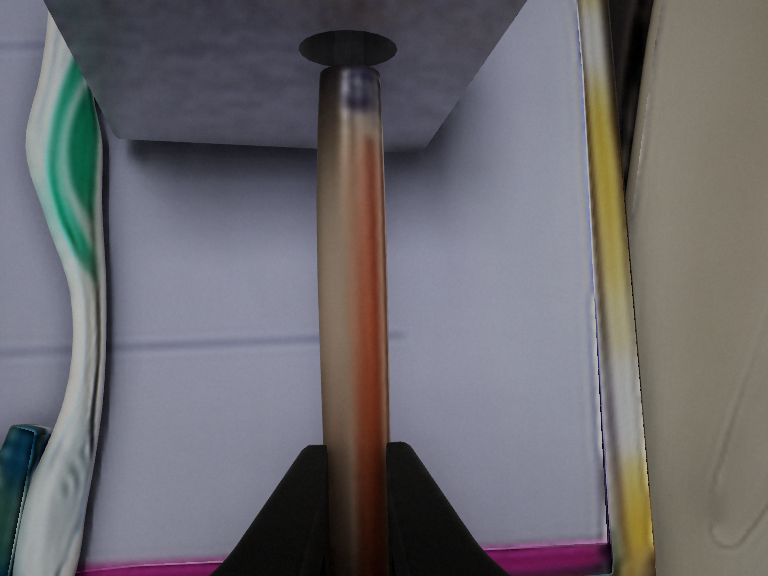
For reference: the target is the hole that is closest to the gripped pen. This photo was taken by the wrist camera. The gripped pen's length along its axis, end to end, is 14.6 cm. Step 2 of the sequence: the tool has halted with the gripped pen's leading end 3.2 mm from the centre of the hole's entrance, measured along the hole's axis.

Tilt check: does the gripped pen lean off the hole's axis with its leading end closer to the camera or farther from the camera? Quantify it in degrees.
farther, 1°
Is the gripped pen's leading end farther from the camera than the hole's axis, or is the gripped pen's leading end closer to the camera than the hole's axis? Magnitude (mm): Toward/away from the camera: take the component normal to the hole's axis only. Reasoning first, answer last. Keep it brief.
Leading end at (349, 74), hole at (347, 49)
Gap along the axis ≈ 3.2 mm
Pushed straight in, it lands at (349, 55)
Its miss has a component of 5.1 px farther from the camera
Scale that way ≈ 2.75 px/mm
Offset = 5.1 / 2.75 = 1.9 mm
So: farther, 1.9 mm
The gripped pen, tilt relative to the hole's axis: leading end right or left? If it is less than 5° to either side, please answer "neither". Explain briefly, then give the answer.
Leading end at (349, 74)
50 mm back along its center line: (356, 402)
If it were straight, that would be at (347, 402)
The difference has a component of 8.6 px right
At about 6.88 px/mm, that's 8.6 / 6.88 = 1.2 mm
Its tail end leans asin(1.2 / 50) = 1° that way, so its leading end points left
So: neither
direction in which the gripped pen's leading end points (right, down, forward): [-0.02, -0.99, 0.15]
